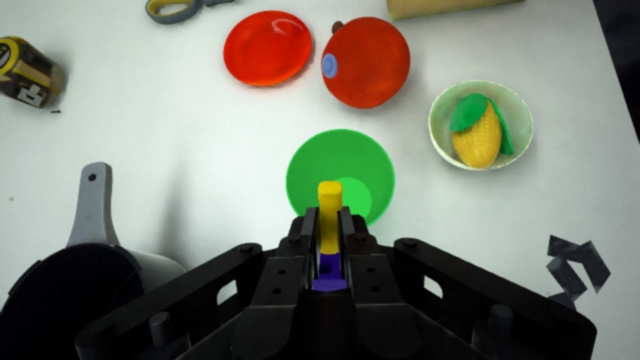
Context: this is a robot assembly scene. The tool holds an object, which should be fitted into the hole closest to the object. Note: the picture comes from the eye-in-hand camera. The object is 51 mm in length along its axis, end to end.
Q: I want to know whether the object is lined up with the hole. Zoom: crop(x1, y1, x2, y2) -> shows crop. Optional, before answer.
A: crop(270, 180, 380, 290)
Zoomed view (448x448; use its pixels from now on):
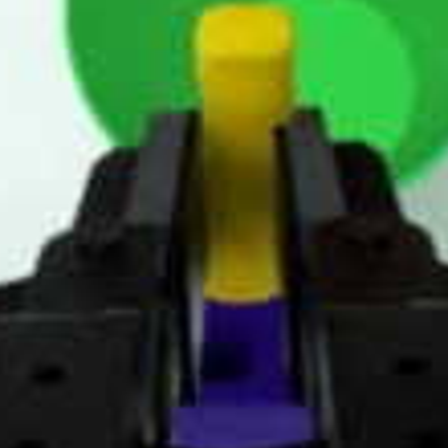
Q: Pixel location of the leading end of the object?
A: (240, 280)
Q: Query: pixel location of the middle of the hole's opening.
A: (214, 353)
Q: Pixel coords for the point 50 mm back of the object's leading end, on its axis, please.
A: (244, 35)
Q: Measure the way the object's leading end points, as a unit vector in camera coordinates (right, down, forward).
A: [0.01, 0.75, 0.66]
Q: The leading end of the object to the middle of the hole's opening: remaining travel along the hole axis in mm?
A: 23 mm
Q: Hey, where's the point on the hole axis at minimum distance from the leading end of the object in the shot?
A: (214, 269)
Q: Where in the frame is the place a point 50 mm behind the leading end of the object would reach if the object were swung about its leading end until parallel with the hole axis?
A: (247, 40)
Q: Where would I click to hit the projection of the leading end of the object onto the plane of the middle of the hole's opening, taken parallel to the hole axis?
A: (238, 363)
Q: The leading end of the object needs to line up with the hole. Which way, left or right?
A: left
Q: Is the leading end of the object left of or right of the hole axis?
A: right
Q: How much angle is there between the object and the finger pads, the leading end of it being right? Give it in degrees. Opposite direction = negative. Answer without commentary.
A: -2.6
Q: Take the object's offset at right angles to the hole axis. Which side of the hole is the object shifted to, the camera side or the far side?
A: The camera side, 2 mm.
